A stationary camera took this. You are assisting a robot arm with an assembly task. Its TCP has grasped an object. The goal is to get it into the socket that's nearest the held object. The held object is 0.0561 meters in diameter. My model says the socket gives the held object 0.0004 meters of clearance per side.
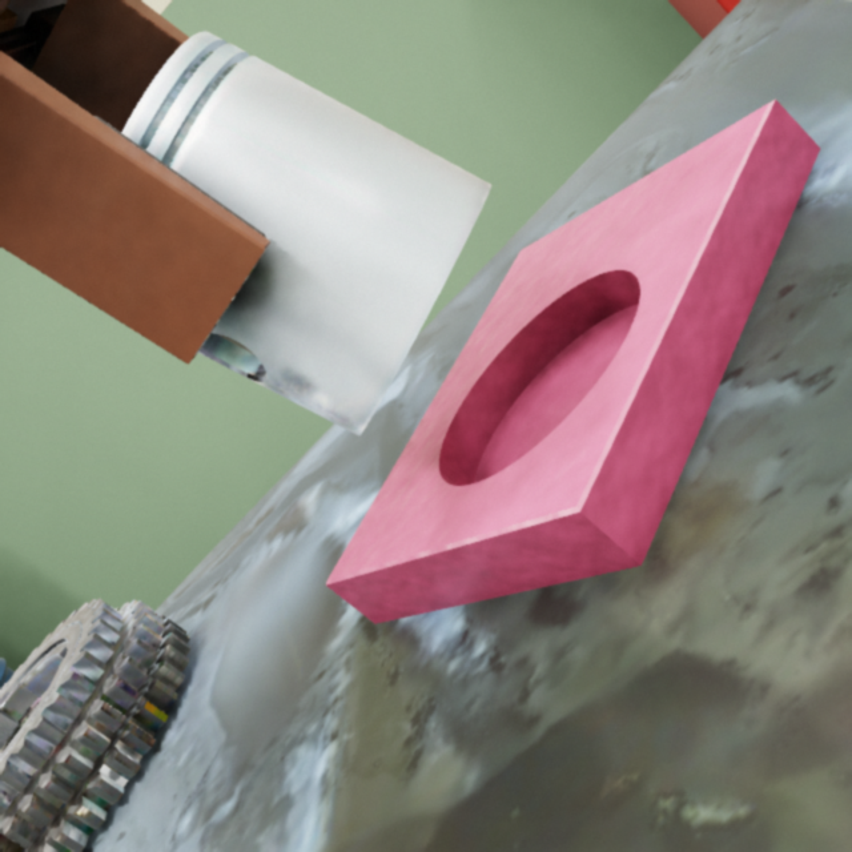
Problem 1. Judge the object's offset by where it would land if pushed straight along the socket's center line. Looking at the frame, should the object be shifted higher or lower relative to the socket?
Higher
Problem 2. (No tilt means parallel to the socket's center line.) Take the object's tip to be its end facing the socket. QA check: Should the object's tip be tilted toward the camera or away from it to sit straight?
The tip should be tilted 12° away from the camera.
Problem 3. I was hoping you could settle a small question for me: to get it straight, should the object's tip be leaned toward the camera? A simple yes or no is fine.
No
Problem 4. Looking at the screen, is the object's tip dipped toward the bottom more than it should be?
No
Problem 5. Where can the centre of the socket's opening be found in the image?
[534, 375]
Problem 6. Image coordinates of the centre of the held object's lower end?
[424, 311]
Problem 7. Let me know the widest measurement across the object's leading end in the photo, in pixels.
282 px
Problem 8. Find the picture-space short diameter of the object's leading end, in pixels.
10 px
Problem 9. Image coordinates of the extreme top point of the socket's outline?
[629, 271]
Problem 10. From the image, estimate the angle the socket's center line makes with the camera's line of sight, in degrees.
71 degrees
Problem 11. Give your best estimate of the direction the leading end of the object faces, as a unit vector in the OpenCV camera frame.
[0.88, 0.46, 0.08]
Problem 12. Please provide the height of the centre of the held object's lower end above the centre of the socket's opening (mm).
26.4 mm
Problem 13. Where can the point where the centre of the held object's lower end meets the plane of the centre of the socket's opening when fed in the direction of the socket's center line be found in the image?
[517, 394]
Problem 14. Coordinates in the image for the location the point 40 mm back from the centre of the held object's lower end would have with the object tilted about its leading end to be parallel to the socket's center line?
[271, 174]
